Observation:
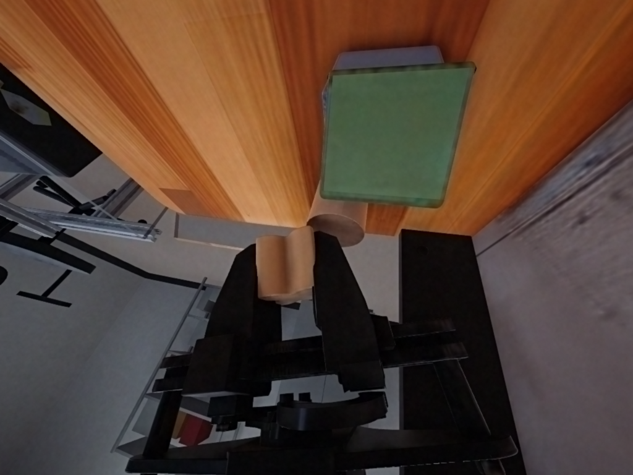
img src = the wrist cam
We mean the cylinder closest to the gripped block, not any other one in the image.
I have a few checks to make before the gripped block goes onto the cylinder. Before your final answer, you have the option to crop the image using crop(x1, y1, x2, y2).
crop(160, 110, 380, 330)
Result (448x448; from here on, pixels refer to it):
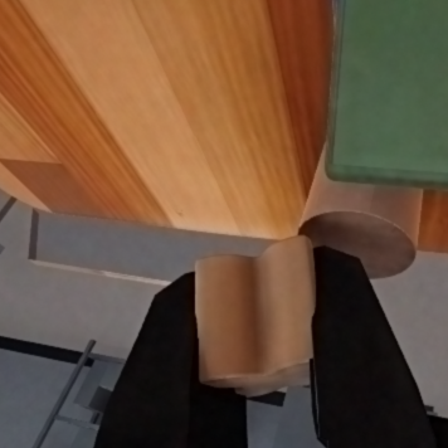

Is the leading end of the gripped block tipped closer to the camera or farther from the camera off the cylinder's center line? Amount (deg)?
Closer, 2°

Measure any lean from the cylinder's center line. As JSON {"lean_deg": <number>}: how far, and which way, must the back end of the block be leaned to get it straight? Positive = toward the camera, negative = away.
{"lean_deg": 2}

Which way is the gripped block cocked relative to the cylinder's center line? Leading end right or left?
Left

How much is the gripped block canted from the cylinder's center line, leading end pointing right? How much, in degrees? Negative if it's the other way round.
-20

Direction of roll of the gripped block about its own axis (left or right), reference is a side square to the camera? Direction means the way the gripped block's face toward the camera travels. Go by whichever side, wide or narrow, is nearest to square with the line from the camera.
Left

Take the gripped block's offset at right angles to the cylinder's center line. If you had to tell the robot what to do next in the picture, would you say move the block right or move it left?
I'd say move it right.

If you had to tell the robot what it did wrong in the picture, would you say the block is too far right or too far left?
I'd say it's too far left.
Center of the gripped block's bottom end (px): (268, 269)
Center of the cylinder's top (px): (354, 249)
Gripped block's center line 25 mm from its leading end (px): (277, 381)
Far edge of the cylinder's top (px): (343, 276)
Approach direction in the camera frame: [0.21, -0.83, 0.51]
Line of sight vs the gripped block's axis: 64°
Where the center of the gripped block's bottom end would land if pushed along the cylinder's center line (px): (280, 232)
